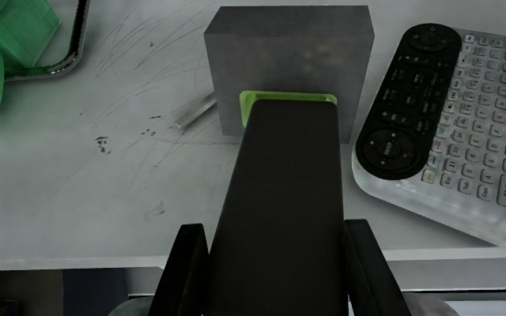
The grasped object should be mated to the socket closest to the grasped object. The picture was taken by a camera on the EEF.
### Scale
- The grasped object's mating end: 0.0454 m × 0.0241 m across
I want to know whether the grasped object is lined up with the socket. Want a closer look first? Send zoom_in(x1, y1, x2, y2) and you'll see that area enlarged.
zoom_in(130, 6, 440, 316)
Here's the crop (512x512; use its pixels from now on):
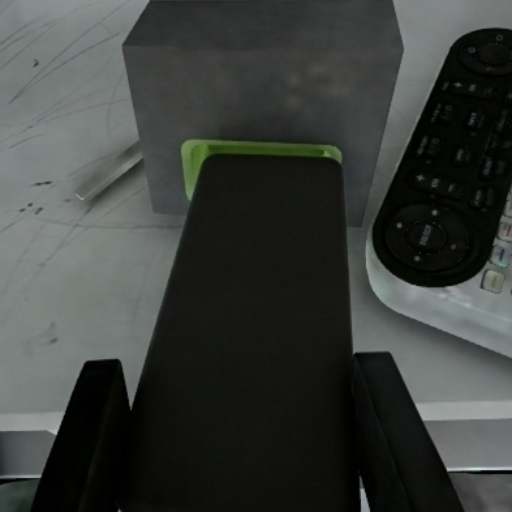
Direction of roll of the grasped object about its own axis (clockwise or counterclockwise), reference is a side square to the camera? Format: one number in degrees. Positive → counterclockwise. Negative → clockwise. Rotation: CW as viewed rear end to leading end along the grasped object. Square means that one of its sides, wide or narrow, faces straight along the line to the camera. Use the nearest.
3
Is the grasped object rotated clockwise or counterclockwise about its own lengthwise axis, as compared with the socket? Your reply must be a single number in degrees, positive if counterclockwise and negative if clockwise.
0
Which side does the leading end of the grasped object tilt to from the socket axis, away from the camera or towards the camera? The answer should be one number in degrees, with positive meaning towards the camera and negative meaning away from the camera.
-1
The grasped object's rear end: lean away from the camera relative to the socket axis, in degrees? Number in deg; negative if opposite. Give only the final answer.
-1
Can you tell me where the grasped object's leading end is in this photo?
x=271, y=179
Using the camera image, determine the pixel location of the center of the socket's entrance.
x=258, y=177
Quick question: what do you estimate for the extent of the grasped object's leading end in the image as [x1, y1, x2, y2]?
[209, 149, 338, 207]
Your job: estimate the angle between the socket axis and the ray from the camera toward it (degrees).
39°
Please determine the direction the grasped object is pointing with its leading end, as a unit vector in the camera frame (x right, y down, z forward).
[0.17, -0.72, 0.68]
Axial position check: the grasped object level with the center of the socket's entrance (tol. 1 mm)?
yes
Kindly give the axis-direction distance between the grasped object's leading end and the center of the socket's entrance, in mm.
1.0 mm
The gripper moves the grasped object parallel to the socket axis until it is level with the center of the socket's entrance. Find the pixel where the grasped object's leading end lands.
x=271, y=177
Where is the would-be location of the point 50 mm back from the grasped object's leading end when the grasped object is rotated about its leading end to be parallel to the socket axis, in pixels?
x=257, y=297
